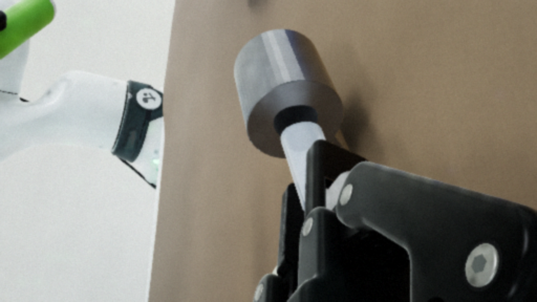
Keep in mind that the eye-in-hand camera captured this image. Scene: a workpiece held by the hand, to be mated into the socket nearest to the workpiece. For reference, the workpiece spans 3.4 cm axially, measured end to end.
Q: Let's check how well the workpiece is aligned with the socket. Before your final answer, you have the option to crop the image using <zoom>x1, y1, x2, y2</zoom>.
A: <zoom>240, 60, 350, 170</zoom>
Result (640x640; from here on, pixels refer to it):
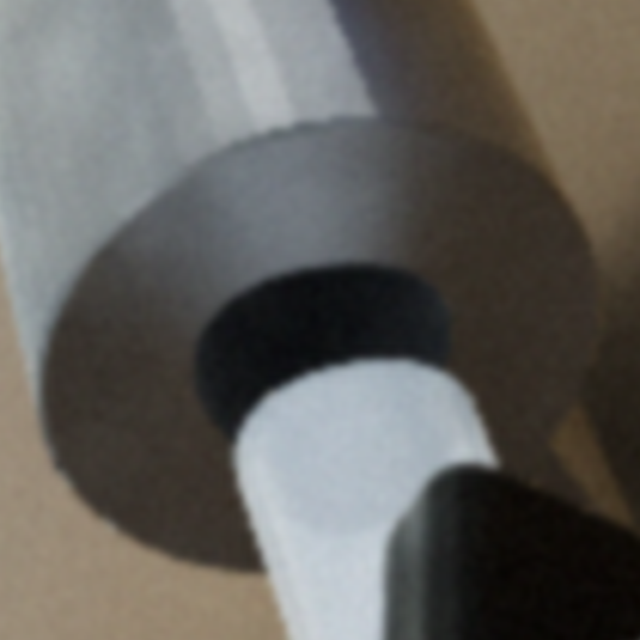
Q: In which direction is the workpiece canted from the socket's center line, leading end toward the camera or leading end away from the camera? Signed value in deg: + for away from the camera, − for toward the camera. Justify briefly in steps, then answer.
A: If it were straight, the workpiece would be seen about 43° from end-on
It's seen about 42° from end-on
Its tail end leans 43 - 42 = 1° toward the camera, so its leading end points away from the camera
=> 1
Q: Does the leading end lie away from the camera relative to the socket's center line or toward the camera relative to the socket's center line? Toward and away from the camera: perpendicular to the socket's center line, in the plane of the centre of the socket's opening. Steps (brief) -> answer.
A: Leading end at [355, 452], socket at [323, 365]
Gap along the axis ≈ 12.5 mm
Pushed straight in, it lands at [313, 332]
Its miss has a component of 34.7 px toward the camera
Scale that way ≈ 11.17 px/mm
Offset = 34.7 / 11.17 = 3.1 mm
=> Toward
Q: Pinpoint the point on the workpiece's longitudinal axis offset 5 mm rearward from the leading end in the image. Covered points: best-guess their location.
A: [373, 503]
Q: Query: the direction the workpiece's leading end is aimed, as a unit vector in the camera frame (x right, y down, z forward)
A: [-0.17, -0.65, 0.74]
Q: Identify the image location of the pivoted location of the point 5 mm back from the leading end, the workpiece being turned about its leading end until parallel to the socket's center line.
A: [373, 504]
